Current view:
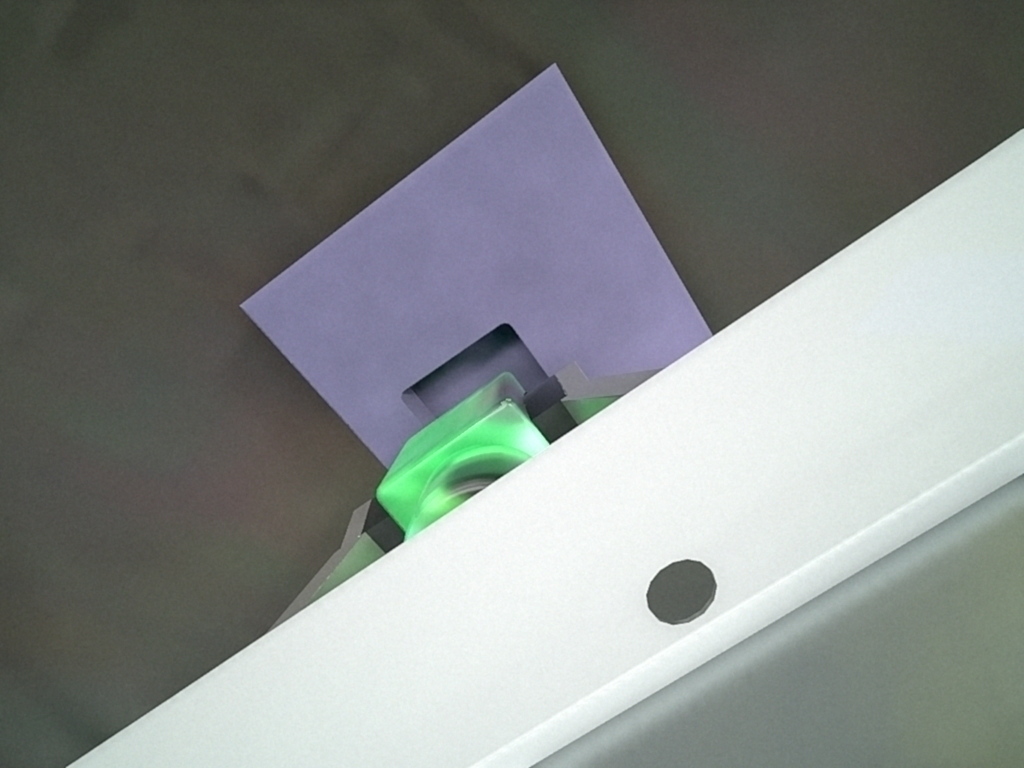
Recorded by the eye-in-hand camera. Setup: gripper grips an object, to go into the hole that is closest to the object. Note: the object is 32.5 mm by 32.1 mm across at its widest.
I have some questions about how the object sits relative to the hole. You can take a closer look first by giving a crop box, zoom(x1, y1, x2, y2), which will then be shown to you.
zoom(250, 250, 650, 650)
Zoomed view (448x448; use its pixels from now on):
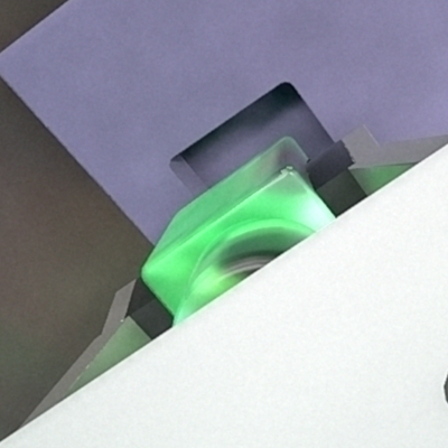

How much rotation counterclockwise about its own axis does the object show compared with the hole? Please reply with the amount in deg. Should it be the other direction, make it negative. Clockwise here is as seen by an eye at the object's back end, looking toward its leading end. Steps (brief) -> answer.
Across its leading end, its midline runs from x=216, y=271 to x=331, y=188
Matched to the hole, that would run from x=215, y=269 to x=332, y=189
So it's rolled about 1° counterclockwise
So: 1

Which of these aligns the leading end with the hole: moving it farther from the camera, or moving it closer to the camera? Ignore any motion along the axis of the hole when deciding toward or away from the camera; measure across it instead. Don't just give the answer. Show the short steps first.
Leading end at x=273, y=230, hole at x=269, y=177
Gap along the axis ≈ 5.9 mm
Pushed straight in, it lands at x=272, y=218
Its miss has a component of 41.3 px farther from the camera
Scale that way ≈ 3.97 px/mm
Offset = 41.3 / 3.97 = 10.4 mm
So: Closer

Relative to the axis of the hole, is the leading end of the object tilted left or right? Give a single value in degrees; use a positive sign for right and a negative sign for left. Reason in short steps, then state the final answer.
Leading end at x=273, y=230
10 mm back along its center line: x=272, y=244
If it were straight, that would be at x=275, y=252
The difference has a component of 2.2 px left
At about 4.8 px/mm, that's 2.2 / 4.8 = 0.5 mm
Its back end leans asin(0.5 / 10) = 3° that way, so its leading end points right
So: 3

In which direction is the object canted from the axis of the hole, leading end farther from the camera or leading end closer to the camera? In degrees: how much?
10 degrees farther

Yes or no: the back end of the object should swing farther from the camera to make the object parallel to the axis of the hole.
Yes
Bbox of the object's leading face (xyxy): [172, 130, 373, 324]
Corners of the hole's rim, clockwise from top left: x=165, y=162, x=287, y=76, x=370, y=191, x=254, y=267
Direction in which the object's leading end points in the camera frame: [-0.02, -0.18, 0.98]
